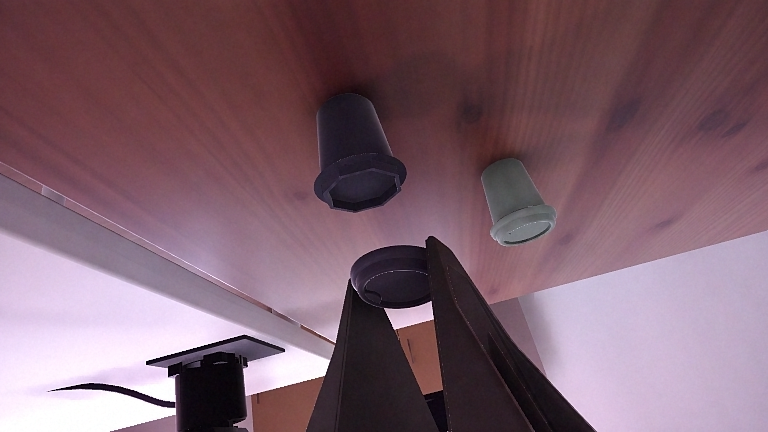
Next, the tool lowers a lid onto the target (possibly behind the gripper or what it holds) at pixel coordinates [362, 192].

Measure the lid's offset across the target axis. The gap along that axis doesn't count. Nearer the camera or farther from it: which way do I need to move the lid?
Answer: Nearer the camera.
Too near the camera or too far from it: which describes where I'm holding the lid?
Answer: Too far from it.
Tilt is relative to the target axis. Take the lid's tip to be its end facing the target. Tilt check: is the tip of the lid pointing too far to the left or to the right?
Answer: right
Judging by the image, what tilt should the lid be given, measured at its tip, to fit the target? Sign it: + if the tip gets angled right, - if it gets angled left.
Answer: -8.8°
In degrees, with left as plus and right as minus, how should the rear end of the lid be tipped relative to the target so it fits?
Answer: -8.8°
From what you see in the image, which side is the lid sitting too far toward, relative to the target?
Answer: The right
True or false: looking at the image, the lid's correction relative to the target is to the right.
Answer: False
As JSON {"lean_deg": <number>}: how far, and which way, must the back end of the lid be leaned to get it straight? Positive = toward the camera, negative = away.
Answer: {"lean_deg": -11.9}
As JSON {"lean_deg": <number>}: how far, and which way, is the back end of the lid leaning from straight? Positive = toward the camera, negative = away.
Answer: {"lean_deg": 11.9}
